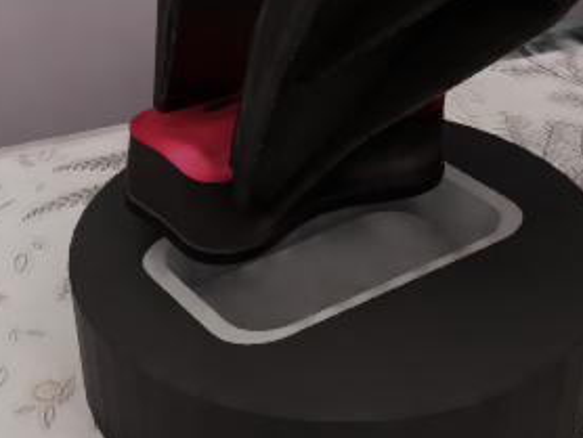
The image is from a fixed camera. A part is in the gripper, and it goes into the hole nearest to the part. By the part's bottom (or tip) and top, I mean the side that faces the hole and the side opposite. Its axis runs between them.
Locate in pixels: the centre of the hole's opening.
x=332, y=236

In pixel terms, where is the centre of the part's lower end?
x=284, y=188

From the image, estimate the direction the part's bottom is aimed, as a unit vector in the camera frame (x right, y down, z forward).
[0.01, 0.83, 0.56]

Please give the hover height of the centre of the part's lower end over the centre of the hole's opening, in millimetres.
8.6

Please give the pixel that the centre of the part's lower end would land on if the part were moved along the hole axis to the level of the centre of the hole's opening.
x=284, y=217

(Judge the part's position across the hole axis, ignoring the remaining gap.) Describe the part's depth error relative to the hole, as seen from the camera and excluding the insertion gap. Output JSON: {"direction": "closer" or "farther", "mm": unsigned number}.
{"direction": "farther", "mm": 8.3}

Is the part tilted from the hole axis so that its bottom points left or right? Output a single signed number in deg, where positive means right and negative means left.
-5

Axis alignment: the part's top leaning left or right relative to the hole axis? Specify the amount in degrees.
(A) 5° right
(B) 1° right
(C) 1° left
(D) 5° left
A

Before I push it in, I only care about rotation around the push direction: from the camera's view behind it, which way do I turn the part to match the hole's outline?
Clockwise

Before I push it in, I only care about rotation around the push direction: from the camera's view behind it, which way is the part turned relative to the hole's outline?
Counterclockwise

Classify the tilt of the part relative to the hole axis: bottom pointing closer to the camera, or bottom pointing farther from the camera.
closer

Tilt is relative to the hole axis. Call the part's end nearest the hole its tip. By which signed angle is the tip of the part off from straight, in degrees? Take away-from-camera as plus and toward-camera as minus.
-2°
